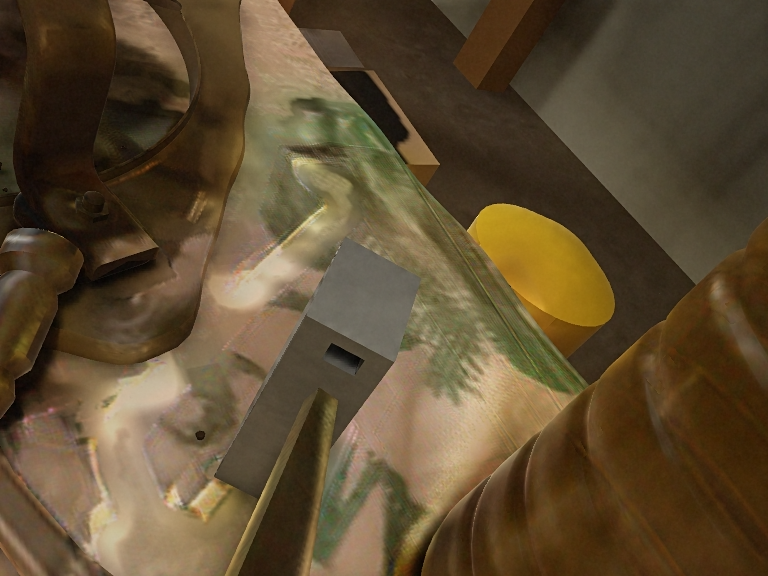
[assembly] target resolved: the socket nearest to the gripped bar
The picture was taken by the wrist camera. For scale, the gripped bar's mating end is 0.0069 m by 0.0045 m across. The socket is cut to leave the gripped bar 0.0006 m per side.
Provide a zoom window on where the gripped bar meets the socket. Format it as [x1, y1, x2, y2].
[200, 280, 460, 540]
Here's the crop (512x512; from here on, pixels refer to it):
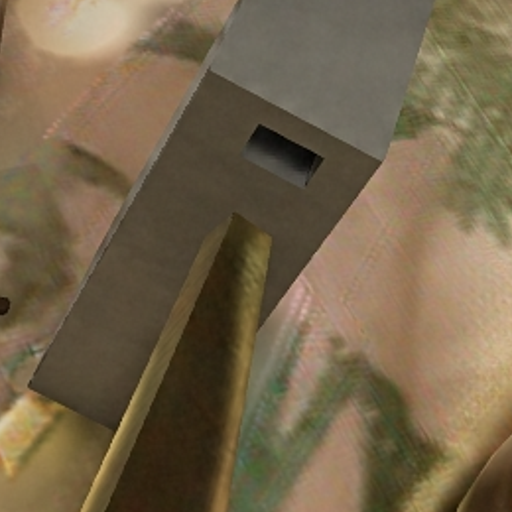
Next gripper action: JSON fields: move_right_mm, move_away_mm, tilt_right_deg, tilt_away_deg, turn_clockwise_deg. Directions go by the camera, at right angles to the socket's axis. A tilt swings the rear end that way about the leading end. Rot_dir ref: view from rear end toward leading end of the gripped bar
{"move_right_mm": 1.0, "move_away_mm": 2.8, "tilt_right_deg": -4, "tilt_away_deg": 9, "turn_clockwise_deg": -15}
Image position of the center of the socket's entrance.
(281, 156)
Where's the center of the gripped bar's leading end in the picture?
(239, 235)
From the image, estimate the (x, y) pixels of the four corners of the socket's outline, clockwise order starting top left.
(258, 123), (324, 158), (303, 189), (238, 155)
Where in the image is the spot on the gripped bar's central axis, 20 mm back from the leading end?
(196, 381)
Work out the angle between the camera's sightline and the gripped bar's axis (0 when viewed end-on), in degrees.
39.8 deg
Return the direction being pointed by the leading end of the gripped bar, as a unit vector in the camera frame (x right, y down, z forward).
[0.11, -0.49, 0.87]
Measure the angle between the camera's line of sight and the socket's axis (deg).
44.7 deg
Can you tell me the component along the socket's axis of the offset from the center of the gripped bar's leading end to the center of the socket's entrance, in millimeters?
15.2 mm
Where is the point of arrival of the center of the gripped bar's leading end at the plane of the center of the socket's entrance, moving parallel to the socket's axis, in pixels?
(280, 136)
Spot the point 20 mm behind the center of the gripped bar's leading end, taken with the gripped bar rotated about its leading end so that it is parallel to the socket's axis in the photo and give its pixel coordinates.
(172, 397)
